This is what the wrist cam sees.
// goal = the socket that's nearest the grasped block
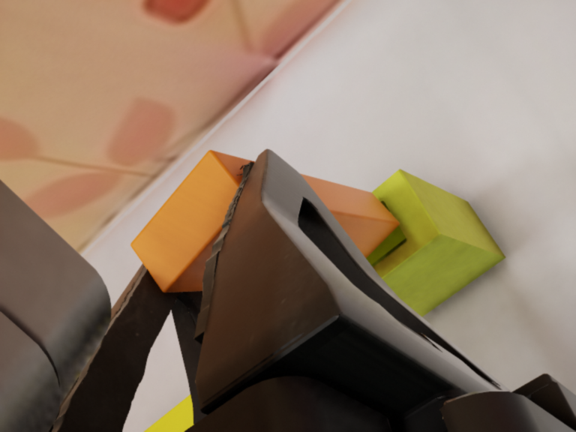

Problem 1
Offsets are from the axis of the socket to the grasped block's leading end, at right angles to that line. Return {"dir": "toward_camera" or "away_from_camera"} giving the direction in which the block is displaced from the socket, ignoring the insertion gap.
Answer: {"dir": "toward_camera"}
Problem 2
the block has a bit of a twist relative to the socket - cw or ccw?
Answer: ccw
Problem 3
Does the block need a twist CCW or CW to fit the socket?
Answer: It needs an 8.1° twist CW.
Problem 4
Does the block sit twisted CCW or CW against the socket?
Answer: It sits twisted 8.1° CCW.
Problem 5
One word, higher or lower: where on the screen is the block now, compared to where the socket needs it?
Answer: higher
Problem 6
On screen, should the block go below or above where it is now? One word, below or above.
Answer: below
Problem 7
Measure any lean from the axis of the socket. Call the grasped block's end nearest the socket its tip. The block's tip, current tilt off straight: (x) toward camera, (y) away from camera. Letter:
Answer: y
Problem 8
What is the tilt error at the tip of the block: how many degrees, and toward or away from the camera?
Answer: 10.2° away from the camera
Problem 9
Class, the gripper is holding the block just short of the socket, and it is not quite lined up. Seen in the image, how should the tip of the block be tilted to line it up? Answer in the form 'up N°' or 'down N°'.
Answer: down 4.1°
